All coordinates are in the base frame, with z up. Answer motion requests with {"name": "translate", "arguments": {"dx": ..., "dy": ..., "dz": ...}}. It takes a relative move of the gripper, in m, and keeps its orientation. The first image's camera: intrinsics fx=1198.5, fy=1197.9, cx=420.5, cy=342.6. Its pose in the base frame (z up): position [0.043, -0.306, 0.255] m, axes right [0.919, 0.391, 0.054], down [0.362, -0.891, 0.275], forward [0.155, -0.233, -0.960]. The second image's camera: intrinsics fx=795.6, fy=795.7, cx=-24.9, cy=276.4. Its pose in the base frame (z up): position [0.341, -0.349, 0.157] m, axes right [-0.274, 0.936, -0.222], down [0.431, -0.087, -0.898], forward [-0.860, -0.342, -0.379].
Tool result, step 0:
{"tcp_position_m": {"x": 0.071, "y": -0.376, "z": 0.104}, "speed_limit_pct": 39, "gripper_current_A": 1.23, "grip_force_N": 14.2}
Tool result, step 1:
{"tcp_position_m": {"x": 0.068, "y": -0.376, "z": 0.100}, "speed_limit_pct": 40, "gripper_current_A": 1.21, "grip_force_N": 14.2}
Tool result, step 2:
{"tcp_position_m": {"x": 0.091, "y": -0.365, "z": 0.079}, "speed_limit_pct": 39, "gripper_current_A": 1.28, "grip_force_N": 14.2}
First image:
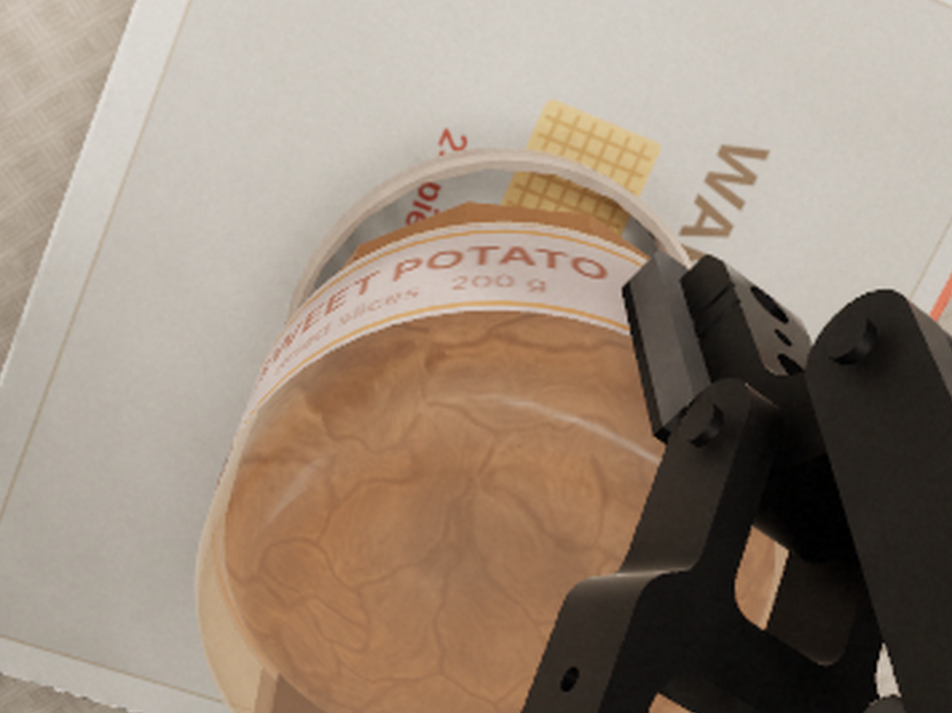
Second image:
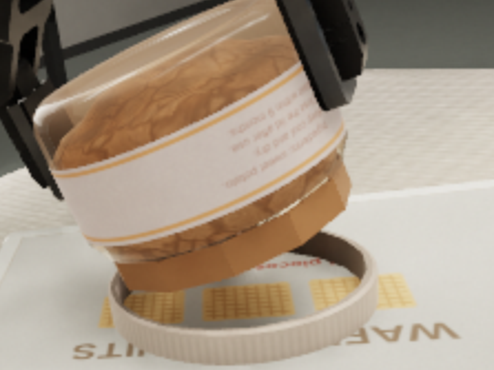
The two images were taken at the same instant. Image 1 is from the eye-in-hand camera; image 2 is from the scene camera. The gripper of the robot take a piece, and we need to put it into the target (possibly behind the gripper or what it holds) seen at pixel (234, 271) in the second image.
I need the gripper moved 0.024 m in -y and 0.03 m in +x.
{"name": "translate", "arguments": {"dx": 0.030, "dy": -0.024, "dz": 0.000}}
